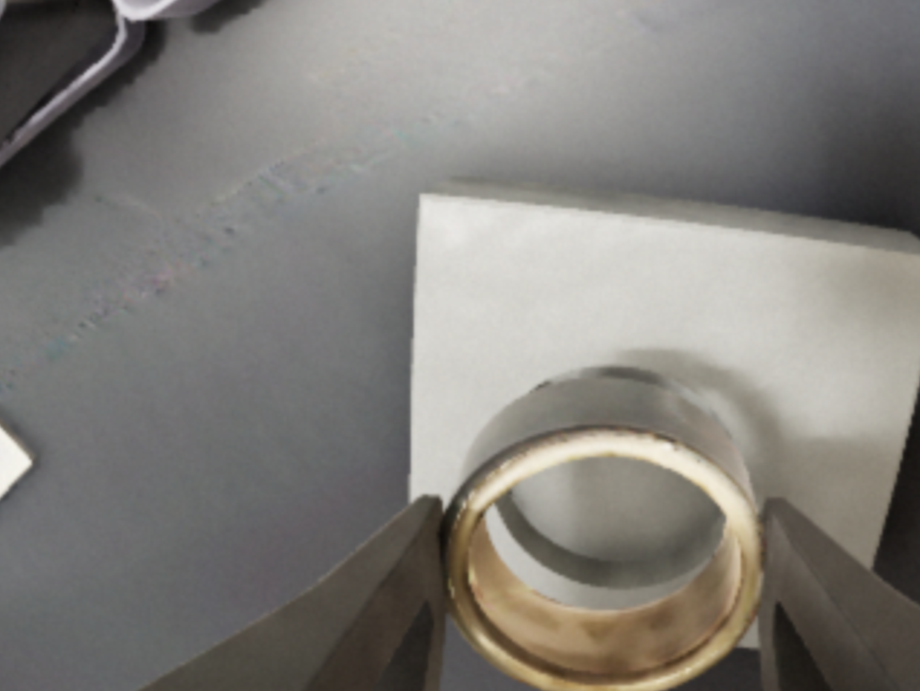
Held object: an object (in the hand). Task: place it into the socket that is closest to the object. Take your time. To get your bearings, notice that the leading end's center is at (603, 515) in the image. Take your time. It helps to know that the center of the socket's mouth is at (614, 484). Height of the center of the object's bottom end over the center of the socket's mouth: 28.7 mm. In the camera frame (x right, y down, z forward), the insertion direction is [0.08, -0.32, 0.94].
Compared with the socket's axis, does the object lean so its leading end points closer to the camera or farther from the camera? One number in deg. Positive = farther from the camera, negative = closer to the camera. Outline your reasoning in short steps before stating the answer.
If it were straight, the object would be seen about 30° from end-on
It's seen about 30° from end-on
Its back end leans 30 - 30 = 0°
Final answer: 0
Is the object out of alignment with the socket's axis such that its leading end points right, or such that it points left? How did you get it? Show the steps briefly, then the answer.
Leading end at (603, 515)
10 mm back along its center line: (603, 550)
If it were straight, that would be at (598, 549)
The difference has a component of 5.8 px right
At about 7.11 px/mm, that's 5.8 / 7.11 = 0.8 mm
Its back end leans asin(0.8 / 10) = 5° that way, so its leading end points left
Final answer: Left
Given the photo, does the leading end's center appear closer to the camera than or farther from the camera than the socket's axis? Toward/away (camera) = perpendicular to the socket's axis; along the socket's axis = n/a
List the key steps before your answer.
Leading end at (603, 515), socket at (614, 484)
Gap along the axis ≈ 28.7 mm
Pushed straight in, it lands at (616, 437)
Its miss has a component of 46.8 px closer to the camera
Scale that way ≈ 4.89 px/mm
Offset = 46.8 / 4.89 = 9.6 mm
Final answer: Closer
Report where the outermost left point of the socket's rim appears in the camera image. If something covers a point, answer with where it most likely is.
(489, 464)
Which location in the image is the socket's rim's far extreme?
(598, 588)
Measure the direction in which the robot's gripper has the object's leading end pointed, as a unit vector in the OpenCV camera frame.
[0.00, -0.33, 0.94]
